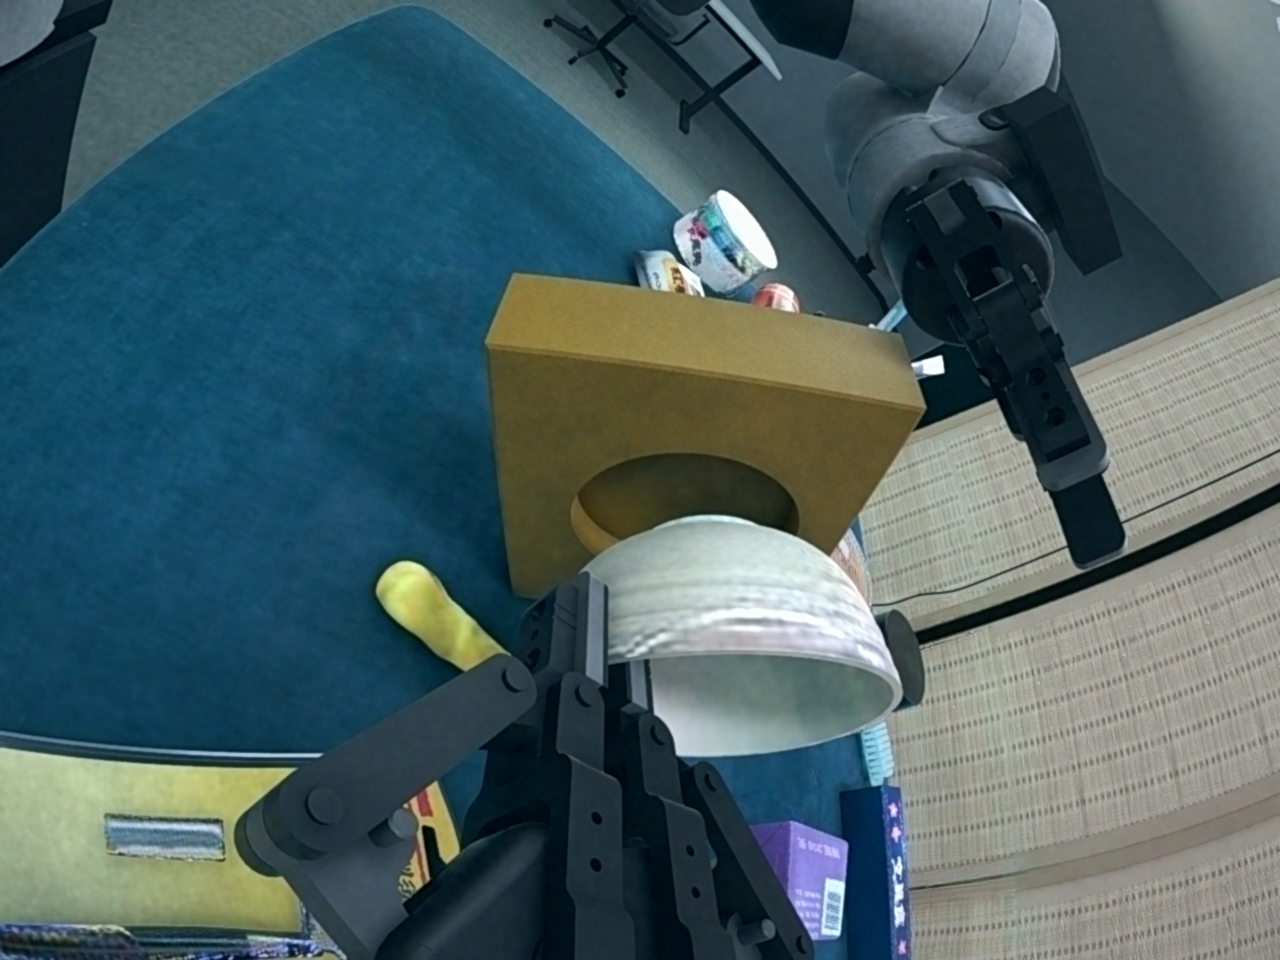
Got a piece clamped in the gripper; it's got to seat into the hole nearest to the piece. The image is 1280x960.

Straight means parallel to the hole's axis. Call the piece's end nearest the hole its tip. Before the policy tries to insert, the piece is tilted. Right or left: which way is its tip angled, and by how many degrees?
Left, 2 degrees
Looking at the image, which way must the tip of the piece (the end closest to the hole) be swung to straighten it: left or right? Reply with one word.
right
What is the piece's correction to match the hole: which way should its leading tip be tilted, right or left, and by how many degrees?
Right, 2 degrees
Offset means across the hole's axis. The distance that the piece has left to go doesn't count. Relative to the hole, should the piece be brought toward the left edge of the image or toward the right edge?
It should be brought toward the left edge.
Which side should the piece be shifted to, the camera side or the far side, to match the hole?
The far side, 1 mm.
